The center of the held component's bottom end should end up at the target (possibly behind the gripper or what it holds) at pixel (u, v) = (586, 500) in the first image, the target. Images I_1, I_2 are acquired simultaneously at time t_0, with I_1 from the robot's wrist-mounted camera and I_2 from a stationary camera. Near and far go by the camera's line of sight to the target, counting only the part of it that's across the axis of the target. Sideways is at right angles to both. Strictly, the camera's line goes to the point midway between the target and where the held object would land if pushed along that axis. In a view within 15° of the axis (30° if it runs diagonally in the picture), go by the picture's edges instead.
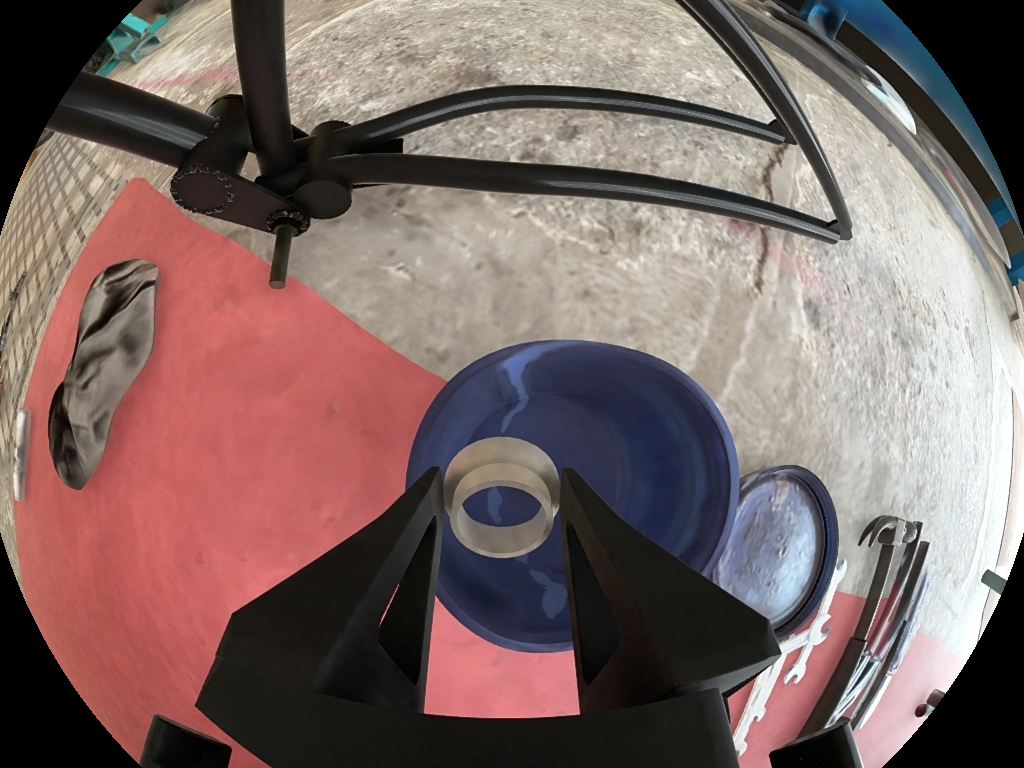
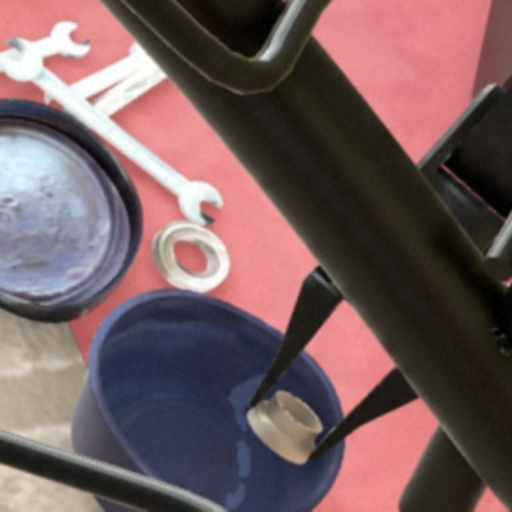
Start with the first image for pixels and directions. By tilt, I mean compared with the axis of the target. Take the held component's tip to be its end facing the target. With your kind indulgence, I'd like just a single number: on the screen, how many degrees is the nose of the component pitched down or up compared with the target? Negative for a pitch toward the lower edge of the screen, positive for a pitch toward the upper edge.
+30°

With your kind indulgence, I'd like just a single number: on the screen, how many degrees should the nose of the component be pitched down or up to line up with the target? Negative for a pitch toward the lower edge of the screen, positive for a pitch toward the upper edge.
-30°

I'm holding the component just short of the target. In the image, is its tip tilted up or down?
Up

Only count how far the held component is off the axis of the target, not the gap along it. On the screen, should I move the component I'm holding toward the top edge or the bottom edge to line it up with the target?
bottom

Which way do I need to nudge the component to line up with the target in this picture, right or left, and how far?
Right, 33 mm

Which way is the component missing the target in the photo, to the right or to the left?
It's missing it to the left.

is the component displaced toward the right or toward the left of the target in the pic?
toward the left
